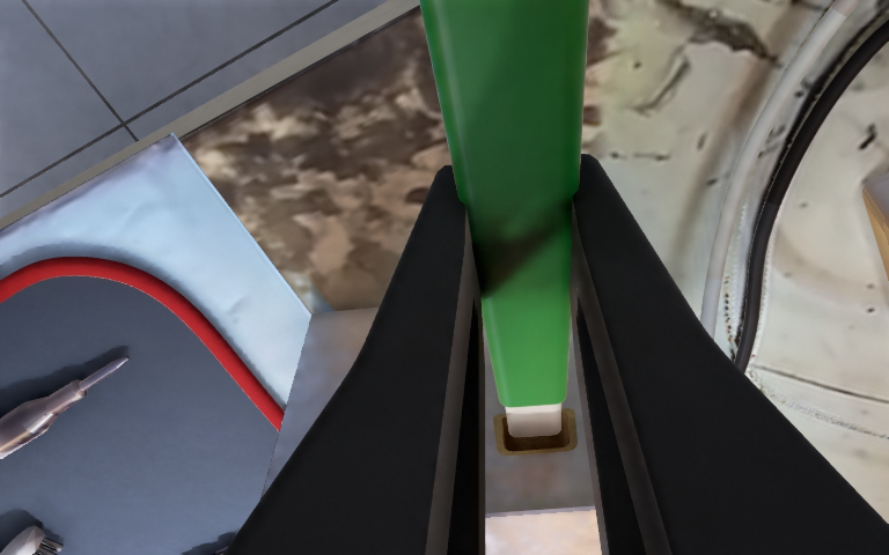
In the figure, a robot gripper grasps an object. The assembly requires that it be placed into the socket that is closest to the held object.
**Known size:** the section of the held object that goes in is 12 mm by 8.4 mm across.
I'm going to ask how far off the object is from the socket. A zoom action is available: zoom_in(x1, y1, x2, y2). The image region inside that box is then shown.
zoom_in(380, 220, 660, 500)
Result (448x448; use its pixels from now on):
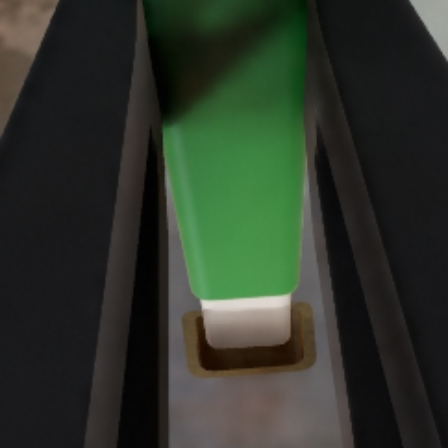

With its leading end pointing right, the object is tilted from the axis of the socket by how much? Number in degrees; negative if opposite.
0

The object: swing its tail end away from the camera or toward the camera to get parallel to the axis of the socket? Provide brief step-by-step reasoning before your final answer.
If it were straight, the object would be seen about 47° from end-on
It's seen about 20° from end-on
Its tail end leans 47 - 20 = 27° toward the camera, so its leading end points away from the camera
Answer: Away

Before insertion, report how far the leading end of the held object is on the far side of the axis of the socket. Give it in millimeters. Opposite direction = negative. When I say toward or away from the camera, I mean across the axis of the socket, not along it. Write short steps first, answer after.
Leading end at (247, 321), socket at (249, 339)
Gap along the axis ≈ 2.8 mm
Pushed straight in, it lands at (248, 339)
Its miss has a component of 0.3 px away from the camera
Scale that way ≈ 6.04 px/mm
Offset = 0.3 / 6.04 = 0.0 mm
Answer: 0.0

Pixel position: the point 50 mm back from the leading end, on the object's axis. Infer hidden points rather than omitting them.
(231, 113)

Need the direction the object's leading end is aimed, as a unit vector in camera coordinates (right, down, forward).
[0.12, 0.50, 0.86]

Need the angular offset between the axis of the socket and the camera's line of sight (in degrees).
46°
